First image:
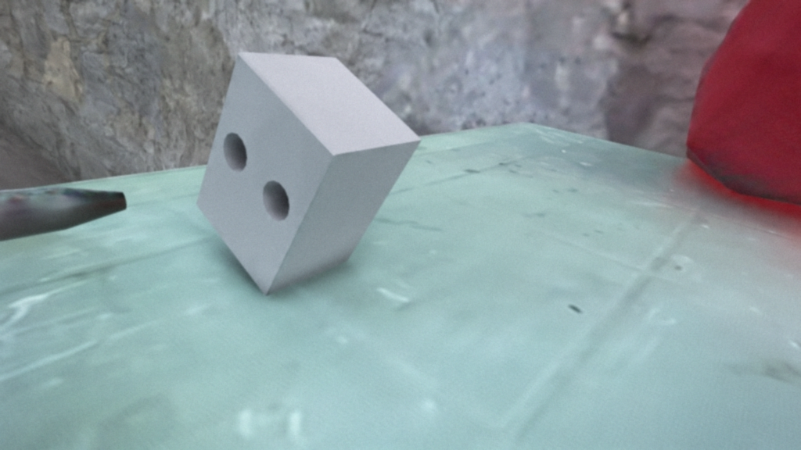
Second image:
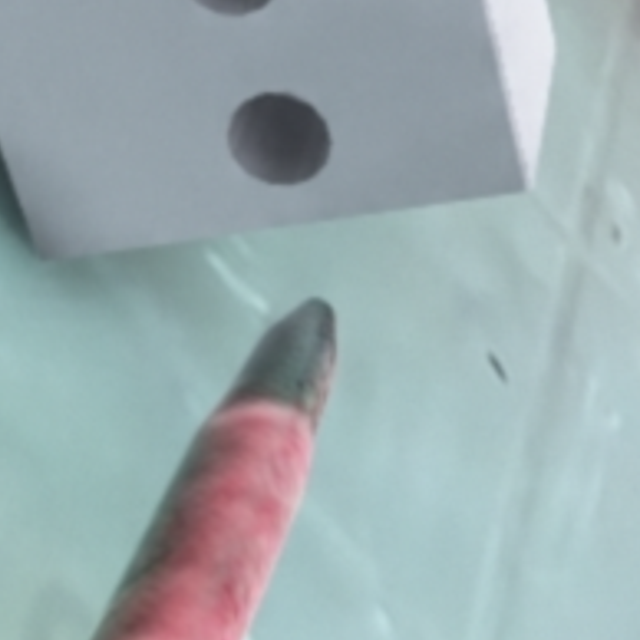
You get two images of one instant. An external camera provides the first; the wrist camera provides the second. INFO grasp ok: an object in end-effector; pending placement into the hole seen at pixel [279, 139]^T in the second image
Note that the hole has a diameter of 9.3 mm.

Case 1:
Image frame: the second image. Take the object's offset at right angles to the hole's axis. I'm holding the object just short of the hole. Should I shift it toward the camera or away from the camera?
I should shift it away from the camera.
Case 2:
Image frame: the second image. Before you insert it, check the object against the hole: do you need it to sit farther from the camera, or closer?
Farther
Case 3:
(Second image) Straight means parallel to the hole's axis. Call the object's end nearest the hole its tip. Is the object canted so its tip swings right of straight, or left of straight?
Right
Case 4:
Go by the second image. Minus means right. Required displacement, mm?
7.2 mm
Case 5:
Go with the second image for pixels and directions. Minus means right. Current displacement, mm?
-7.2 mm
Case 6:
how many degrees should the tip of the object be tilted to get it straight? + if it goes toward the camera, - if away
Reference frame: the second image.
+5.4°
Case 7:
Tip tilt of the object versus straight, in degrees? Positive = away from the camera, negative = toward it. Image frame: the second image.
+5.4°
